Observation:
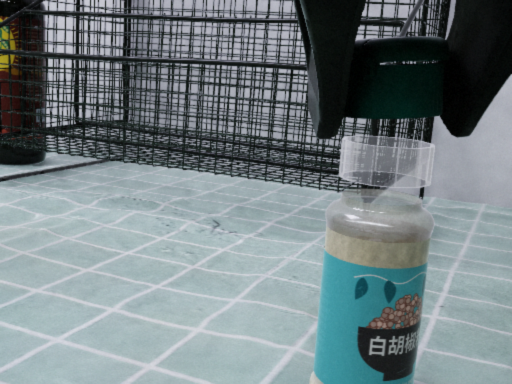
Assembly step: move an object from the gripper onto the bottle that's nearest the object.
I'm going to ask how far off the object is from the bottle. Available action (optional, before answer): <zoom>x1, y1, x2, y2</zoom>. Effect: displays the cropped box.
<zoom>300, 0, 490, 190</zoom>
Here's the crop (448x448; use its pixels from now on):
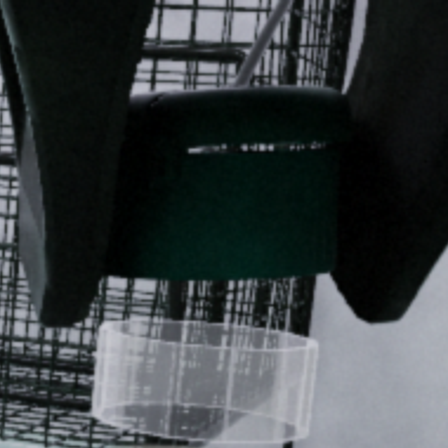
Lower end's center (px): (213, 271)
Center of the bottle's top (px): (206, 333)
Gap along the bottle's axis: 9 mm
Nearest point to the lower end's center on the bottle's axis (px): (213, 271)
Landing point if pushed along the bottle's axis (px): (207, 333)

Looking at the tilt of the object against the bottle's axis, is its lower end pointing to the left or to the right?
Right

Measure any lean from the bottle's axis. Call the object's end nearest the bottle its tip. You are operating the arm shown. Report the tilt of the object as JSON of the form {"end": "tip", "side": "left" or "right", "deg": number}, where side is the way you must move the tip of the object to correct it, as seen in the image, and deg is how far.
{"end": "tip", "side": "left", "deg": 5}

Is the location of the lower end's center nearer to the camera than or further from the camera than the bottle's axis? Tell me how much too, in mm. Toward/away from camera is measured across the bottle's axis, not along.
Unclear from this view: somewhere between 8 mm nearer and 6 mm further. I'd look again from closer, or from another side.
